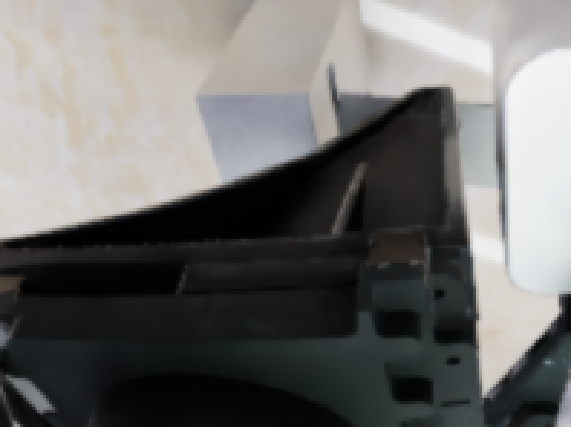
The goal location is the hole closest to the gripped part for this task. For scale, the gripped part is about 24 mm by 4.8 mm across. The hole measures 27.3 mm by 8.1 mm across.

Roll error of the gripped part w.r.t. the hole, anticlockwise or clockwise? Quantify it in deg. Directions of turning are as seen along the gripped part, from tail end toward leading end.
21° clockwise

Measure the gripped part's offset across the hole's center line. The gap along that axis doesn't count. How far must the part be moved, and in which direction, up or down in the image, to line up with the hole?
9.1 mm up

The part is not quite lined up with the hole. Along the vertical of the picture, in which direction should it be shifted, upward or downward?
Upward

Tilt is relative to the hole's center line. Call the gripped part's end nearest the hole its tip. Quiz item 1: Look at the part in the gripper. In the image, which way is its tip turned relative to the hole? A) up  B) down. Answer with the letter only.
A

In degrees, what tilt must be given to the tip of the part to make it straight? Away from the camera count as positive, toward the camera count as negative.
-11°

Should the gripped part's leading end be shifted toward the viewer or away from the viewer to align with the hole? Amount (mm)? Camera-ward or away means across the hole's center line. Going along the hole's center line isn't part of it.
Can't tell exactly from this view: probably between 3.0 mm away and 19.0 mm away. I'd look again from closer, or from another side.
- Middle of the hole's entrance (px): (335, 101)
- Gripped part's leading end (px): (342, 129)
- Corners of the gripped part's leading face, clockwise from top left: (338, 92), (344, 89), (346, 165), (340, 169)
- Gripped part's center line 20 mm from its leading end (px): (404, 136)
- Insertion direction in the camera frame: [-0.99, 0.03, 0.15]
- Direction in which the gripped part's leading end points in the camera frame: [-0.94, -0.07, 0.34]
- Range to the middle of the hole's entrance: 23.2 cm
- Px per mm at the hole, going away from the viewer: 0.8
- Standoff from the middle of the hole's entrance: 6.0 mm
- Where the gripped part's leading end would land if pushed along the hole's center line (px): (323, 130)
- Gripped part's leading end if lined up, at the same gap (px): (353, 100)
